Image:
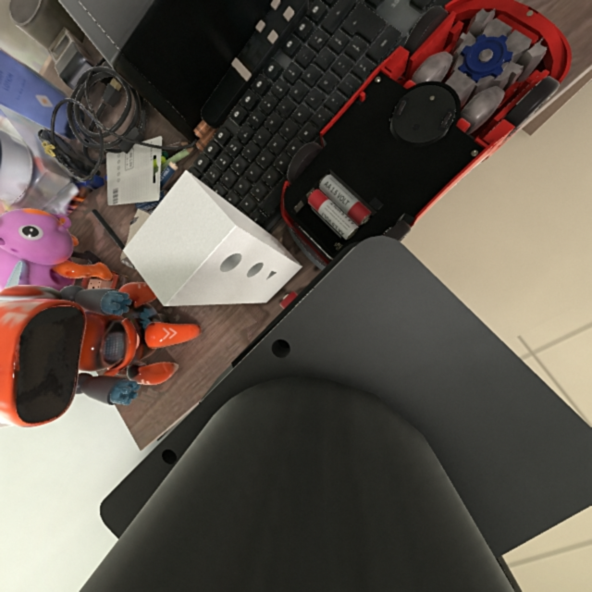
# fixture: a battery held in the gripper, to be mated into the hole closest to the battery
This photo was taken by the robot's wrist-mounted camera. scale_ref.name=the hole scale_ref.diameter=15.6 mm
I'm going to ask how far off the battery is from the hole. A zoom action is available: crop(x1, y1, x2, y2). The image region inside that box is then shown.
crop(220, 230, 320, 330)
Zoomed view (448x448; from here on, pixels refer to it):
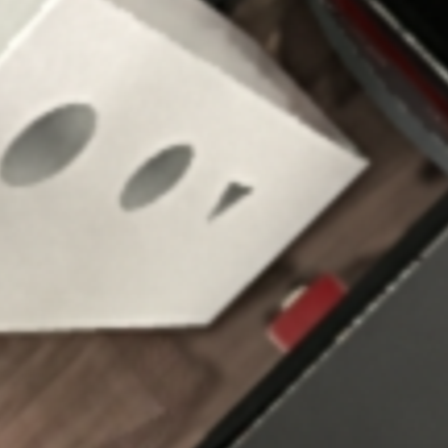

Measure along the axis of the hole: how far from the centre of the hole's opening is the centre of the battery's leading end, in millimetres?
31.8 mm

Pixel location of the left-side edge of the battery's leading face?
(262, 325)

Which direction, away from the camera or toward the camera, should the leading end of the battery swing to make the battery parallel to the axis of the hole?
away

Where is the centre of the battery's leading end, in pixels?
(292, 296)

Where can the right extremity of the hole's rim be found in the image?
(192, 147)

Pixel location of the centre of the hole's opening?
(157, 177)

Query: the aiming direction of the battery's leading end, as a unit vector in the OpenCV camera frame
[-0.69, -0.72, 0.07]

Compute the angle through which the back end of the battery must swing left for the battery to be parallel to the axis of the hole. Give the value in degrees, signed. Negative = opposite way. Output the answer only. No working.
2

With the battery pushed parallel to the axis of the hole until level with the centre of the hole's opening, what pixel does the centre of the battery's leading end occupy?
(168, 156)

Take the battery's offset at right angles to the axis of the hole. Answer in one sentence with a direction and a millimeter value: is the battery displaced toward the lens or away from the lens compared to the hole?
It is displaced 3.7 mm toward the lens.

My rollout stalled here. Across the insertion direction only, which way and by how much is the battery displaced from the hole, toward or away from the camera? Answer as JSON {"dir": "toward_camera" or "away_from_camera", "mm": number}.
{"dir": "toward_camera", "mm": 3.7}
